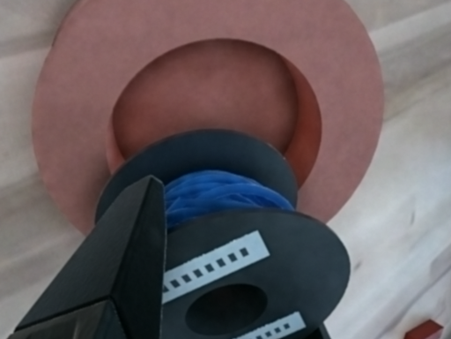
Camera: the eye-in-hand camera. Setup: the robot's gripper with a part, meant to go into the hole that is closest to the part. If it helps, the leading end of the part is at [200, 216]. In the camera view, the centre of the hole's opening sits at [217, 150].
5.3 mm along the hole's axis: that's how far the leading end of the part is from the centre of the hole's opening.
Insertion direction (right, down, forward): [-0.13, -0.48, 0.87]
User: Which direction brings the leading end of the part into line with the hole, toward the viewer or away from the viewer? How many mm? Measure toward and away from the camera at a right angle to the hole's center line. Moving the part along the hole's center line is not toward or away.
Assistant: Toward, 21 mm
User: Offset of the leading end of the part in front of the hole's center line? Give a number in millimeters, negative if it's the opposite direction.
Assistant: -21
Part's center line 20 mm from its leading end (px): [213, 262]
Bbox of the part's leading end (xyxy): [95, 129, 295, 282]
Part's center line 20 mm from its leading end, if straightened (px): [208, 258]
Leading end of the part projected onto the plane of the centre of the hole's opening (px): [198, 207]
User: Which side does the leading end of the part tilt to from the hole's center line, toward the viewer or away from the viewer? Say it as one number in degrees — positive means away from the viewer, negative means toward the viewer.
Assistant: -6
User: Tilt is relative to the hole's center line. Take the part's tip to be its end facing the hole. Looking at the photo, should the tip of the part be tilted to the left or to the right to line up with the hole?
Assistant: To the right.
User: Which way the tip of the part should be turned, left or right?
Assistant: It should be turned to the right.
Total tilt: 7 degrees
